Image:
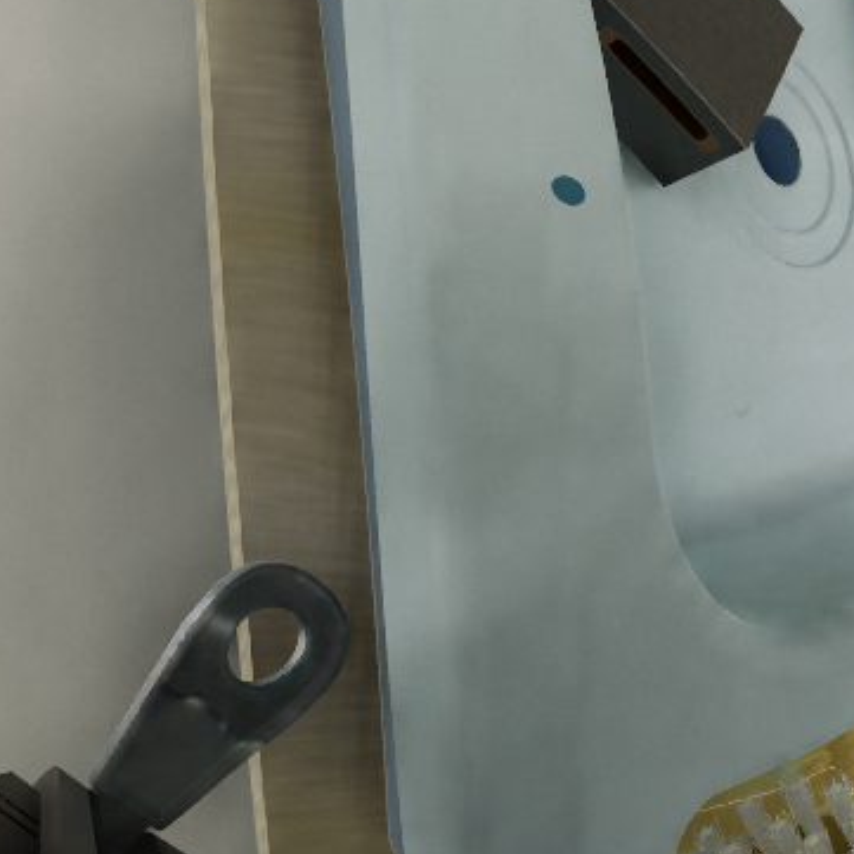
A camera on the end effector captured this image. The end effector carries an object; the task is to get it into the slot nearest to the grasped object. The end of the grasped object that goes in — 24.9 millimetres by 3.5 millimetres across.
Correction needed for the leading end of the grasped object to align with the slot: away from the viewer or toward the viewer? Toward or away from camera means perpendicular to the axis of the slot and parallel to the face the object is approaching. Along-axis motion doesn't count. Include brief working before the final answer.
Leading end at (320, 582), slot at (659, 90)
Gap along the axis ≈ 106.0 mm
Pushed straight in, it lands at (649, 115)
Its miss has a component of 27.0 px away from the viewer
Scale that way ≈ 3.51 px/mm
Offset = 27.0 / 3.51 = 7.7 mm
Final answer: Toward
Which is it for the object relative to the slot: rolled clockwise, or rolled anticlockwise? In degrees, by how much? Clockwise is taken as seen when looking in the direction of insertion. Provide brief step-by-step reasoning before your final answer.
Across its leading end, its midline runs from (290, 554) to (349, 609)
Matched to the slot, that would run from (286, 553) to (354, 610)
So it's rolled about 12° clockwise
Final answer: 12 deg clockwise
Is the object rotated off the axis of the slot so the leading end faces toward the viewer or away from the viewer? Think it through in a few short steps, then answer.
If it were straight, the object would be seen about 86° from end-on
It's seen about 82° from end-on
Its back end leans 86 - 82 = 4° toward the viewer, so its leading end points away from the viewer
Final answer: Away
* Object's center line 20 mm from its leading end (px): (234, 687)
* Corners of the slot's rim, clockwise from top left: (606, 46), (619, 36), (711, 135), (697, 142)
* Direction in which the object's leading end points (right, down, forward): [0.62, -0.69, 0.36]
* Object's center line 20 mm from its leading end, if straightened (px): (235, 687)
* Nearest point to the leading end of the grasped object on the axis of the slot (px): (318, 576)
